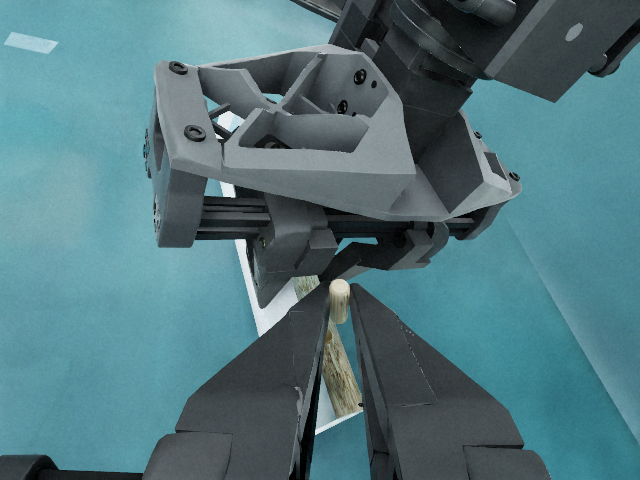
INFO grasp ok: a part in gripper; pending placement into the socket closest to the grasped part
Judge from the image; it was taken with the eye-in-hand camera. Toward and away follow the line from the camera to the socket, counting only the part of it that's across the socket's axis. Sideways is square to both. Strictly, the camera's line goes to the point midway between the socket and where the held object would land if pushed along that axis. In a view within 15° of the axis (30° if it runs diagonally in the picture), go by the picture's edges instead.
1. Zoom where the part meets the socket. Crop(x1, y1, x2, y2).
crop(290, 250, 430, 390)
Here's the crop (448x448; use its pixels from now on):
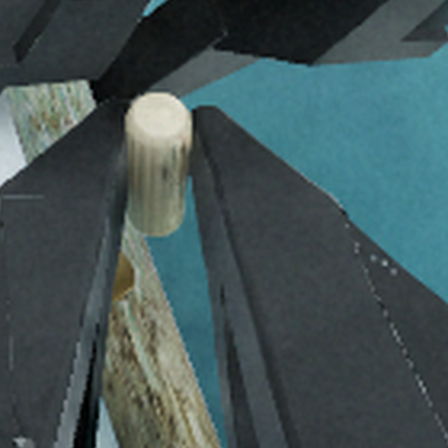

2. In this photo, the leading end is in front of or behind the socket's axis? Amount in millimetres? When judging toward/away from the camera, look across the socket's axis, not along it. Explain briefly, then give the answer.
Leading end at x=154, y=217, socket at x=111, y=273
Gap along the axis ≈ 17.6 mm
Pushed straight in, it lands at x=97, y=270
Its miss has a component of 8.7 px toward the viewer
Scale that way ≈ 5.7 px/mm
Offset = 8.7 / 5.7 = 1.5 mm
Answer: 1.5 mm in front

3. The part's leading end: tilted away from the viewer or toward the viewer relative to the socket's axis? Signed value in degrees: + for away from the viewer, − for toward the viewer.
18

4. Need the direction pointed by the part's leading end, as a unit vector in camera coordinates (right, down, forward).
[0.02, 0.66, 0.75]

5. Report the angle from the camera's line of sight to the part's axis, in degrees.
29

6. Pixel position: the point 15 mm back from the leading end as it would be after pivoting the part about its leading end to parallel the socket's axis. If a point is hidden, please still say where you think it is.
x=210, y=164

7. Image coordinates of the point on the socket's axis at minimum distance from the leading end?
x=169, y=220

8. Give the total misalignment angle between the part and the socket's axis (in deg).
27
